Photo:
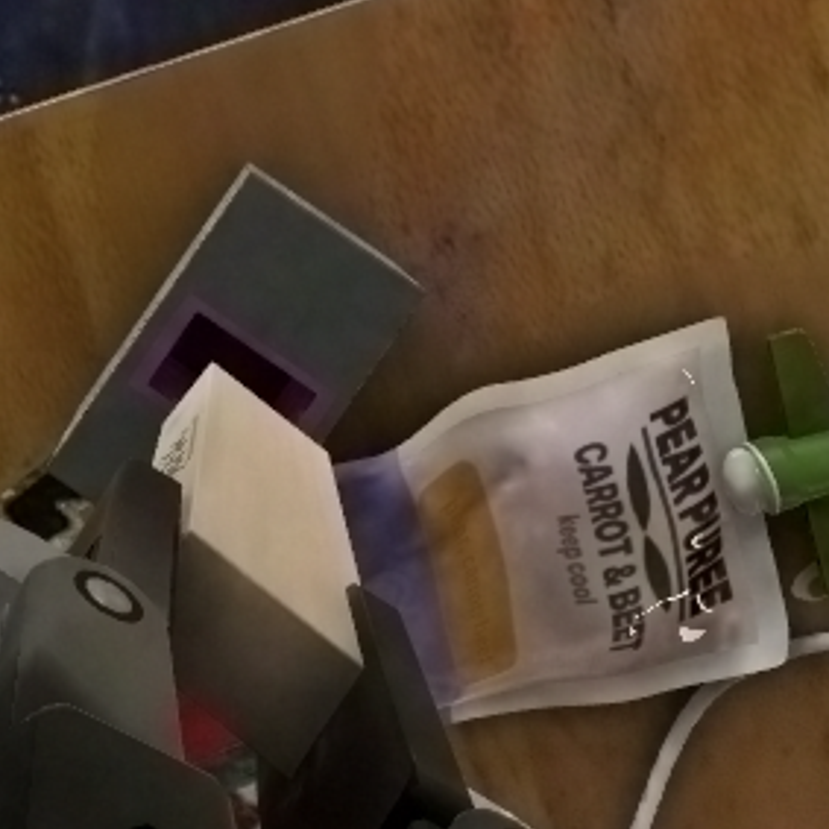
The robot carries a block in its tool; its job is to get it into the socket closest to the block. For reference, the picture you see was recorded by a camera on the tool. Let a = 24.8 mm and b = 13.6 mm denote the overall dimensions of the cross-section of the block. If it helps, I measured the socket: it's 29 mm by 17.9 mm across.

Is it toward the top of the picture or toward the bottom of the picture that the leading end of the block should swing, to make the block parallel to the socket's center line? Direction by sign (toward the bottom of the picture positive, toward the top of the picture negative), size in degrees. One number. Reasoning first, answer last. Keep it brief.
Leading end at (245, 438)
50 mm back along its center line: (245, 559)
If it were straight, that would be at (249, 557)
The difference has a component of 2.5 px toward the bottom of the picture
At about 8.25 px/mm, that's 2.5 / 8.25 = 0.3 mm
Its back end leans asin(0.3 / 50) = 0° that way
Answer: 0

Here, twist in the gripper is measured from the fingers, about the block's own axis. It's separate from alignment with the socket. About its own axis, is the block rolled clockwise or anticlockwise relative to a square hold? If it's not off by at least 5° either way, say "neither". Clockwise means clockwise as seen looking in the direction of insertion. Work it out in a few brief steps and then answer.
Across its leading end, its midline runs from (187, 392) to (304, 485)
Square in the fingers, that would run from (181, 400) to (309, 477)
So it's rolled about 7° clockwise
Answer: clockwise

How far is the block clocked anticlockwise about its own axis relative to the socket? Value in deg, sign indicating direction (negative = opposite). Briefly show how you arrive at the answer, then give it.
Across its leading end, its midline runs from (187, 392) to (304, 485)
Matched to the socket, that would run from (184, 396) to (306, 481)
So it's rolled about 4° clockwise
Answer: -4
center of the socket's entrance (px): (231, 389)
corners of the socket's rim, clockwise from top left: (197, 310), (317, 394), (266, 467), (146, 384)
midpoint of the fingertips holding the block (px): (221, 611)

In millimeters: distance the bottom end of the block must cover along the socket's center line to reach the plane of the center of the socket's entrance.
Can't tell exactly when looking along the axis: roughly 18 to 41 mm. A side view would settle it.
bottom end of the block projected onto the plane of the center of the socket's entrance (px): (244, 388)
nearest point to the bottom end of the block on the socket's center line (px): (230, 439)
